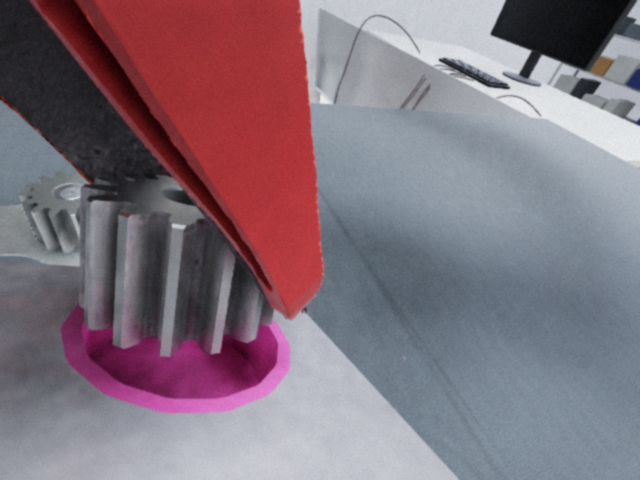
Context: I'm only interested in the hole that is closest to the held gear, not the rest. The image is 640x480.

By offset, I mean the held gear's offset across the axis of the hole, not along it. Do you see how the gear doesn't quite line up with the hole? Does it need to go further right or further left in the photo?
It needs to go further right.

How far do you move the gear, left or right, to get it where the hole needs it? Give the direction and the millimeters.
2.9 mm right

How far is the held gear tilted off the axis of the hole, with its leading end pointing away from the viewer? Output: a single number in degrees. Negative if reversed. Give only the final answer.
1

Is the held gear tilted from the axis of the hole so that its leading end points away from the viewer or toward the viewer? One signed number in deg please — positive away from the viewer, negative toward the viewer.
1

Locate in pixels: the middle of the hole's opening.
[191, 330]

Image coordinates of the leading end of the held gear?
[187, 300]

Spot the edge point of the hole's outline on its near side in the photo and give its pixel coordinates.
[173, 398]

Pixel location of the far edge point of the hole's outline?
[202, 289]

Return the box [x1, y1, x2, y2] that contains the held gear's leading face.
[79, 264, 274, 358]

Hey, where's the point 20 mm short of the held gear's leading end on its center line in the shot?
[196, 221]

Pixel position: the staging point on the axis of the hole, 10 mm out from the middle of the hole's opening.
[202, 295]

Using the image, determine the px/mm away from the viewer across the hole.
2.3

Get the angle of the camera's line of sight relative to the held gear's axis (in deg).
60°

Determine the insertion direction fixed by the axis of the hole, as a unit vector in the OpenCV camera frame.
[-0.34, 0.91, 0.23]

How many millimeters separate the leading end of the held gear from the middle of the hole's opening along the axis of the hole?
8.1 mm

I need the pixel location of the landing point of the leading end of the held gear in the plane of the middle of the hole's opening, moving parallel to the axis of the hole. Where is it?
[179, 329]
